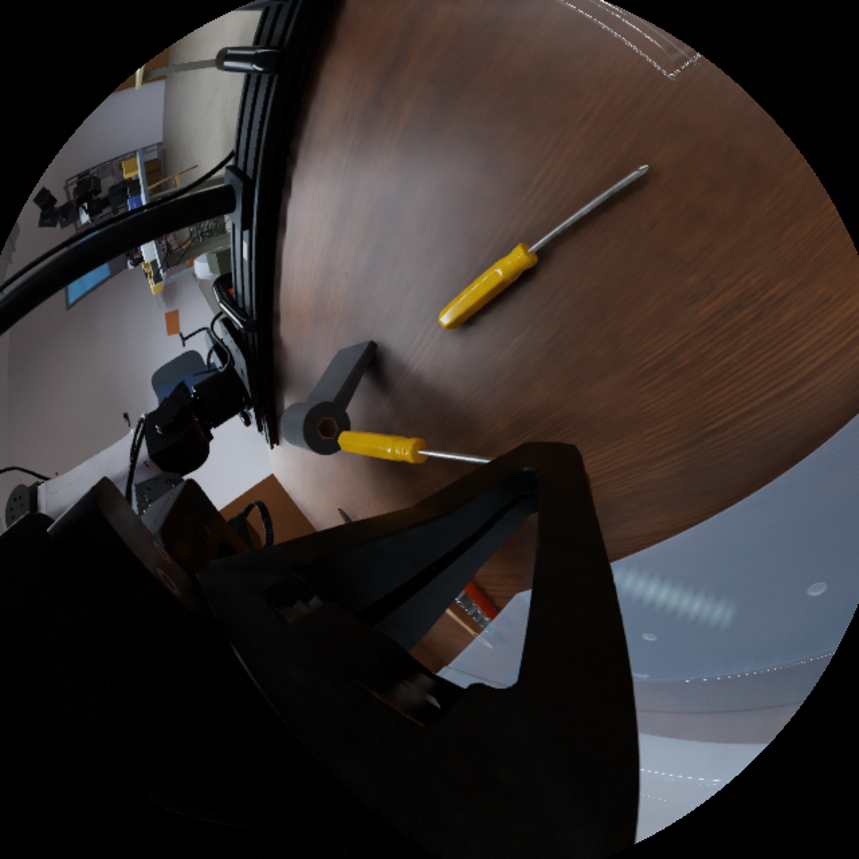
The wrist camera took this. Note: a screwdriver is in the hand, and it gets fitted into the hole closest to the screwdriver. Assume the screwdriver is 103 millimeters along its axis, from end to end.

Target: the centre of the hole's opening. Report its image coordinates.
[327, 428]
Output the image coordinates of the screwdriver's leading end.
[345, 440]
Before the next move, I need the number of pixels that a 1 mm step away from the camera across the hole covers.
1.7
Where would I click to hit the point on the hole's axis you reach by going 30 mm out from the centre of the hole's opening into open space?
[354, 432]
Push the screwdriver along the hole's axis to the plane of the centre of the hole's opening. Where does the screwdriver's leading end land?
[322, 435]
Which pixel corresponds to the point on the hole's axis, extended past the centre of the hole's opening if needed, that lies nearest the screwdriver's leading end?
[350, 431]
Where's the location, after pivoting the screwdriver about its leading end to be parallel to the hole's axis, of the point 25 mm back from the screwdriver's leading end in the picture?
[374, 446]
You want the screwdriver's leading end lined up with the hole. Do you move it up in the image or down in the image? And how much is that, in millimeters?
4.3 mm up
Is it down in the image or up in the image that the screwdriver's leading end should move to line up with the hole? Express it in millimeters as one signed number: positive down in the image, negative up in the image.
-4.3
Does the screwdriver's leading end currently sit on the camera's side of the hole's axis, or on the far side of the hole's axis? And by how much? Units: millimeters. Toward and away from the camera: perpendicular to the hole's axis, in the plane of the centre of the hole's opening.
2.2 mm to the camera's side
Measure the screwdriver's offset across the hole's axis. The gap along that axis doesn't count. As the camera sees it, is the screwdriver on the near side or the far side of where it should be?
the near side
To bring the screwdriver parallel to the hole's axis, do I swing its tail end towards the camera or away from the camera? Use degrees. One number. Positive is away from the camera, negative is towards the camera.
-1
